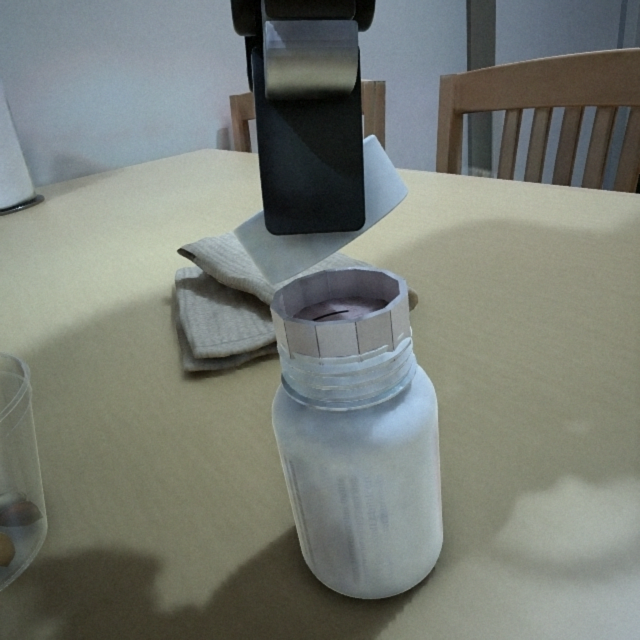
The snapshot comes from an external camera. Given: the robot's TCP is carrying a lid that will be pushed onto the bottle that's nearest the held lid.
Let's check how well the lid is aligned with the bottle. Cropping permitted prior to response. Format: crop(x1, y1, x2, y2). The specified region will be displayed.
crop(210, 180, 490, 460)
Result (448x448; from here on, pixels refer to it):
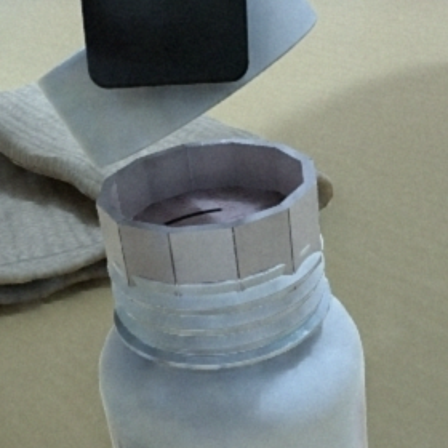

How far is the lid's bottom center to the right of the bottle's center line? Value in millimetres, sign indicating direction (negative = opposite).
2

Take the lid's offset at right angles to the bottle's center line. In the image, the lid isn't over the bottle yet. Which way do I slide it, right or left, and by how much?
Left, 2 mm

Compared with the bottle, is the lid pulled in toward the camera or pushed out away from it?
Pushed out

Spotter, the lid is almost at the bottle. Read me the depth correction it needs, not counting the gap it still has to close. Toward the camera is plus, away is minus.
+2 mm

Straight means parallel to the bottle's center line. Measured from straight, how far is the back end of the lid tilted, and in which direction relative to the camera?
10°, away from the camera

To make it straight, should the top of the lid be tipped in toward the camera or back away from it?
It should be tipped 10 degrees in toward the camera.
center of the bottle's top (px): (205,180)
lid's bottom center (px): (202,91)
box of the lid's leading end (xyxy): [94, 16, 318, 168]
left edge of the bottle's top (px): (95,195)
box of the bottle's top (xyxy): [96, 138, 315, 232]
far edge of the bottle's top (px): (200,140)
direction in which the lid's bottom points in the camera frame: [0.55, 0.80, 0.24]
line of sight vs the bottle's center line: 66°
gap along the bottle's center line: 15 mm
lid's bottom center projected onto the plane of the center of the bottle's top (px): (213,173)
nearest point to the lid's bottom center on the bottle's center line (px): (194,97)
